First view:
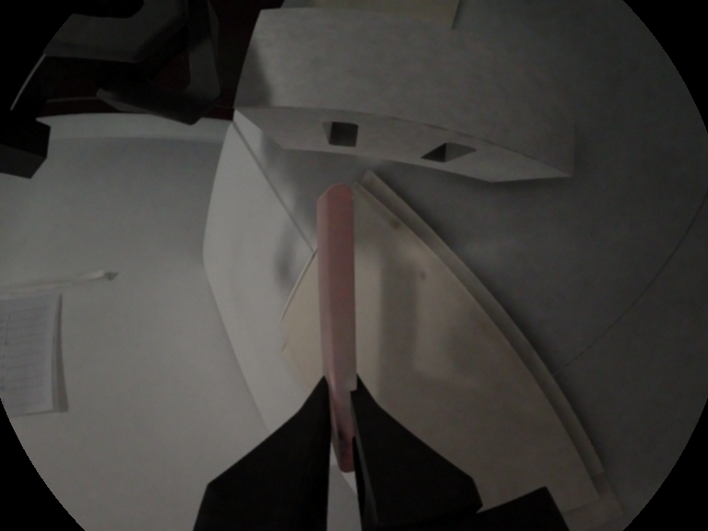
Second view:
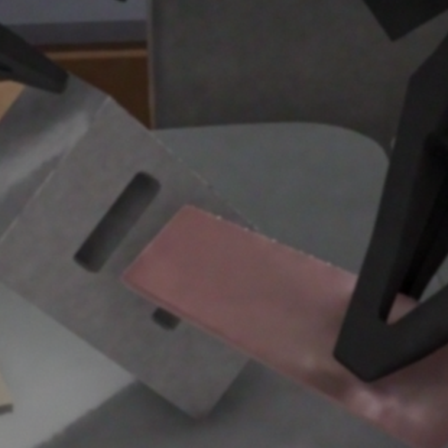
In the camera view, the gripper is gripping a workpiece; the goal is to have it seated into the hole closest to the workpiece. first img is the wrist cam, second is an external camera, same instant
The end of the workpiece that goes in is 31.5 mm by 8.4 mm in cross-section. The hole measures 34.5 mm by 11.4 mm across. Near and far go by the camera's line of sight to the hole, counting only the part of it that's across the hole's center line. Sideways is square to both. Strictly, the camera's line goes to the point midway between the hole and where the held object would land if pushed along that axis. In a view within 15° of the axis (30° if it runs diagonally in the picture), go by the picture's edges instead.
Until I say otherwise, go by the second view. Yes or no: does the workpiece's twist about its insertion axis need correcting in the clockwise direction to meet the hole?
No
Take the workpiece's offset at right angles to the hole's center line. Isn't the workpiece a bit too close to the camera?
Yes
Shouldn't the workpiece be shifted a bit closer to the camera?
No
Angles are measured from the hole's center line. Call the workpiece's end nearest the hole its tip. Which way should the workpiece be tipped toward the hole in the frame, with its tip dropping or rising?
rising
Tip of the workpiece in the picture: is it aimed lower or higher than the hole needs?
lower
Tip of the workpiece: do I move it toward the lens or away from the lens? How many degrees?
Away from the lens, 8°
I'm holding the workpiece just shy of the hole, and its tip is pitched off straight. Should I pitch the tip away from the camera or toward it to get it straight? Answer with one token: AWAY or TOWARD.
AWAY
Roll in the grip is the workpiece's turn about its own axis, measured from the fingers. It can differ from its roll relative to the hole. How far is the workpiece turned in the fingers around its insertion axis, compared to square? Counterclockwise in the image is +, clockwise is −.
-12°
